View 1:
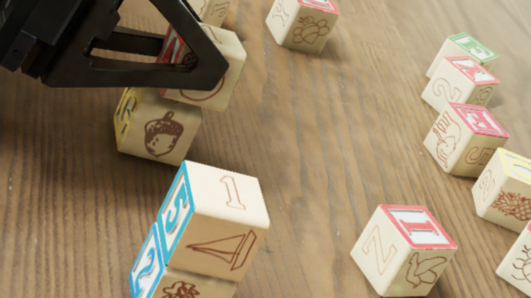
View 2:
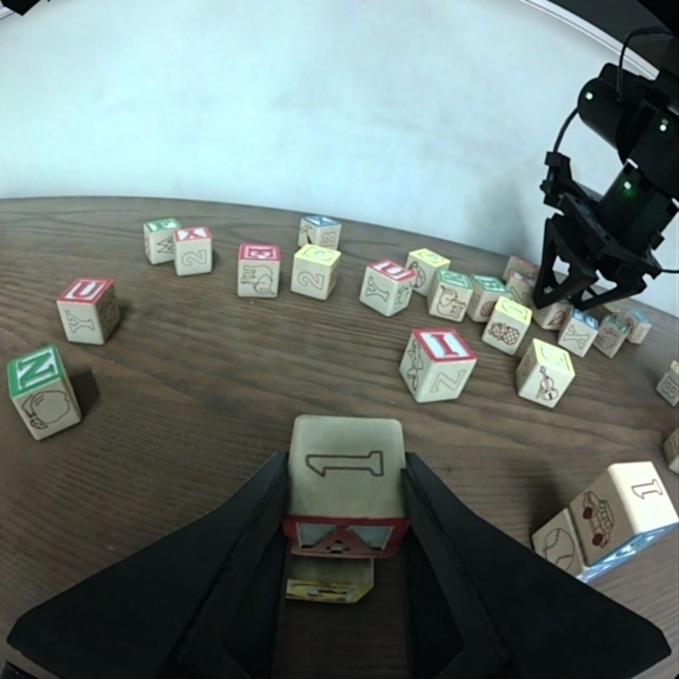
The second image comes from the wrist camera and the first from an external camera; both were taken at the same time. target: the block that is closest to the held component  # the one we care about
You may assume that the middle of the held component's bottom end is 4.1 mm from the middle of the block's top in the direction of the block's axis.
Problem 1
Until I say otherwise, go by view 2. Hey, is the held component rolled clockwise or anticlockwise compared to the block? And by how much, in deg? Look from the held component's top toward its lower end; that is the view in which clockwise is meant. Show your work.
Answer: Across its lower end, its midline runs from [296, 510] to [388, 514]
Matched to the block, that would run from [296, 510] to [388, 514]
So it's rolled about 0°
Answer: 0°
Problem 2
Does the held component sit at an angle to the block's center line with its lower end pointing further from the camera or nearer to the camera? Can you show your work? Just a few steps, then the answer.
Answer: Lower end at [342, 513]
30 mm back along its center line: [347, 462]
If it were straight, that would be at [363, 462]
The difference has a component of 5.5 px nearer to the camera
At about 3.26 px/mm, that's 5.5 / 3.26 = 1.7 mm
Its top leans asin(1.7 / 30) = 3° that way, so its lower end points further from the camera
Answer: Further
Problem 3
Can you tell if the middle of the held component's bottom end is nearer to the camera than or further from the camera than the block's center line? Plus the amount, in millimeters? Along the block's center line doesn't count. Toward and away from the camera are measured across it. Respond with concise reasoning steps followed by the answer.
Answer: View 2: lower end at [342, 513], block at [327, 537]
View 1: lower end at [187, 92], block at [168, 91]
Let g be the gap along the axis, d the offset away from view 2's camera, and s the offset to the right in view 2
s ≈ 1.5 mm
In view 2 it looks 8.9 mm out along the axis: 0.39 g + 0.92 d - 0.02 s = 8.9
In view 1 it looks 3.0 mm out along the axis: 0.88 g + 0.01 d - 0.47 s = 3.0
Solving: g = 4.1 mm, d = 8.0 mm
Answer: Further, 8.0 mm
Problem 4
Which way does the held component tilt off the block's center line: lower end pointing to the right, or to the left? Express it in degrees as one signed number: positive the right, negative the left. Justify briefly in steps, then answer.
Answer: Lower end at [342, 513]
30 mm back along its center line: [347, 462]
If it were straight, that would be at [363, 462]
The difference has a component of 14.6 px to the left
At about 4.06 px/mm, that's 14.6 / 4.06 = 3.6 mm
Its top leans asin(3.6 / 30) = 7° that way, so its lower end points to the right
Answer: +7
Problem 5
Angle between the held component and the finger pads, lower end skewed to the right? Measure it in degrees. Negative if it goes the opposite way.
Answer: -3
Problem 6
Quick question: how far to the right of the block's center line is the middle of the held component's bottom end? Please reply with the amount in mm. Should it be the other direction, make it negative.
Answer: +1.5
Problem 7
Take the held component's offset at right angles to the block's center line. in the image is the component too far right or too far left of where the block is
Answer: too far right
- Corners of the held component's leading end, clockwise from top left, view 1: [151, 71], [212, 87], [224, 114], [161, 98]
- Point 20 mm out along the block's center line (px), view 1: [185, 55]
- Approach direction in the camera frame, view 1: [-0.40, 0.78, 0.48]
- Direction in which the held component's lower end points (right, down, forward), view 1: [-0.36, 0.85, 0.37]
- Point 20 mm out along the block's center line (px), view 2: [337, 510]
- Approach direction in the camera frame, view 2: [-0.17, 0.79, 0.58]
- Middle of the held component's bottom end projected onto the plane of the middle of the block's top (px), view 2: [340, 518]
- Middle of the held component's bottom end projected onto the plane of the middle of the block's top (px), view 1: [184, 99]
